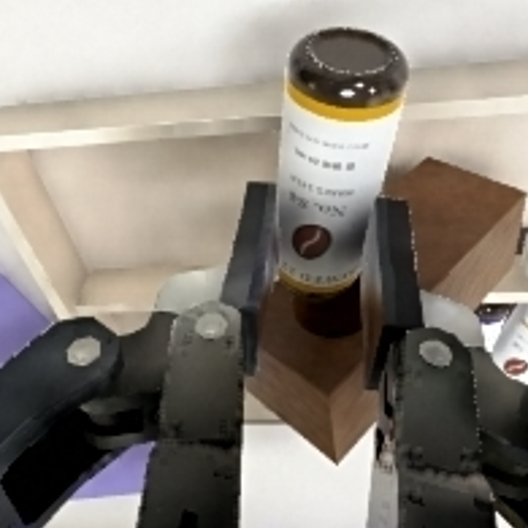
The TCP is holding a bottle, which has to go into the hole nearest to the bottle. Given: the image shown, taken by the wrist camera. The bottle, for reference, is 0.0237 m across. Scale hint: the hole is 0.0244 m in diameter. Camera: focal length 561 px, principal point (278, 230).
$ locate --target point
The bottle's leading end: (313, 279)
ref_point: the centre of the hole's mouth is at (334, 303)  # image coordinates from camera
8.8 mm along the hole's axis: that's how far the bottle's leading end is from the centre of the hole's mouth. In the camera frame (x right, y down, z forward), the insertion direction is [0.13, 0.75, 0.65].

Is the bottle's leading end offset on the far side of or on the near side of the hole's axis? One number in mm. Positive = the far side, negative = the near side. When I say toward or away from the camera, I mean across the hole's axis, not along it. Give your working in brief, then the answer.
Leading end at (313, 279), hole at (334, 303)
Gap along the axis ≈ 8.8 mm
Pushed straight in, it lands at (316, 300)
Its miss has a component of 4.6 px to the far side
Scale that way ≈ 2.63 px/mm
Offset = 4.6 / 2.63 = 1.7 mm
=> 1.7
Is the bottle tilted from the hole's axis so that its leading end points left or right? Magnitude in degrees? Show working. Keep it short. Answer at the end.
Leading end at (313, 279)
50 mm back along its center line: (337, 133)
If it were straight, that would be at (293, 120)
The difference has a component of 42.1 px right
At about 4.66 px/mm, that's 42.1 / 4.66 = 9.0 mm
Its back end leans asin(9.0 / 50) = 10° that way, so its leading end points left
=> 10 degrees left
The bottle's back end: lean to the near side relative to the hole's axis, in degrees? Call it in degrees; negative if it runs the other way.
7
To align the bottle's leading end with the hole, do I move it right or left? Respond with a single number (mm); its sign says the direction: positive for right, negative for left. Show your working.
Leading end at (313, 279), hole at (334, 303)
Gap along the axis ≈ 8.8 mm
Pushed straight in, it lands at (316, 300)
Its miss has a component of 18.1 px left
Scale that way ≈ 3.51 px/mm
Offset = 18.1 / 3.51 = 5.2 mm
=> 5.2
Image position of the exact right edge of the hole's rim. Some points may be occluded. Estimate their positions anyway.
(377, 298)
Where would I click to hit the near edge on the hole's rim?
(338, 337)
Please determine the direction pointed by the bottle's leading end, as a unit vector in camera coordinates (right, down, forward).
[-0.06, 0.68, 0.73]
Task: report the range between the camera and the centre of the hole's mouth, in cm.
16.1 cm
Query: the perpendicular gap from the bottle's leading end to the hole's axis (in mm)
5.4
